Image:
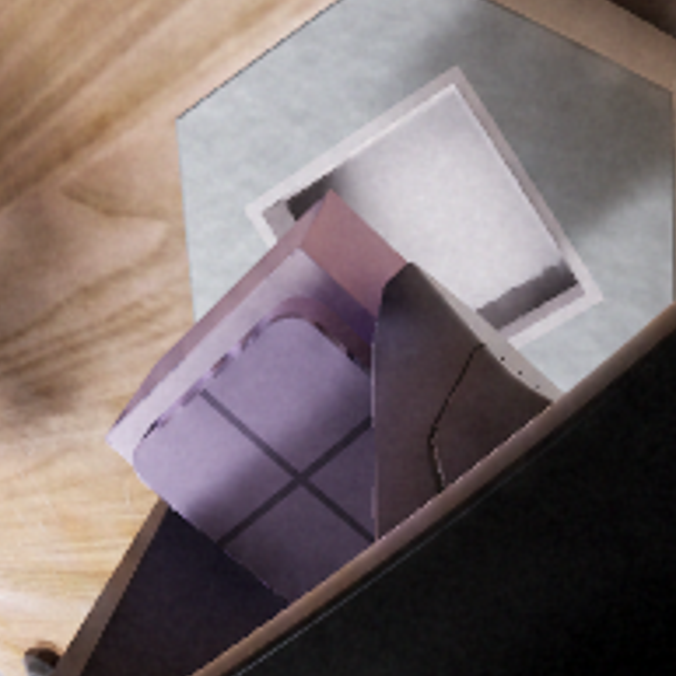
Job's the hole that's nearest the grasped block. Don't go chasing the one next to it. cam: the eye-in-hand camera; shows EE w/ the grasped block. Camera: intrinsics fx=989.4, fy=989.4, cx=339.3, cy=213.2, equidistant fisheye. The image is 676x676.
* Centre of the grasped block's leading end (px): (337, 370)
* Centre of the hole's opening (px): (418, 252)
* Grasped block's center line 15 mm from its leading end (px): (316, 433)
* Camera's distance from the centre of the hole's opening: 13.9 cm
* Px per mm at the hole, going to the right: 7.0
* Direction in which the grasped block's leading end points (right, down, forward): [0.14, -0.30, 0.94]
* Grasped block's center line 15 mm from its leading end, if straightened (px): (295, 414)
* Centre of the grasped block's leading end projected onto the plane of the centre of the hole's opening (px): (391, 311)
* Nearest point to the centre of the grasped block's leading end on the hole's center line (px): (369, 299)

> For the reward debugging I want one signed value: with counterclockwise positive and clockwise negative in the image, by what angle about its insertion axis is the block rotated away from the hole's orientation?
10.7°

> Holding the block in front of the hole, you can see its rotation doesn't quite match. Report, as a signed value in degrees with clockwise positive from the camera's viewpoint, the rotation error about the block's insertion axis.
-10.7 degrees

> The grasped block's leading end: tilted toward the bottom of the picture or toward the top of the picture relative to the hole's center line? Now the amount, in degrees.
Up, 8.0 degrees

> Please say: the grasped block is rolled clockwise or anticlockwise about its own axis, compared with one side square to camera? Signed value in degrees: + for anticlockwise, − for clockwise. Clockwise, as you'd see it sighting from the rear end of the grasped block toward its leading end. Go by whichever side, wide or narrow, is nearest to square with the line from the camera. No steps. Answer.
-27.3

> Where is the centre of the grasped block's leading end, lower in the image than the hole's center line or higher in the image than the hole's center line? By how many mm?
Lower, 9.0 mm

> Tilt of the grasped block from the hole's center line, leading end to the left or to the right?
Left
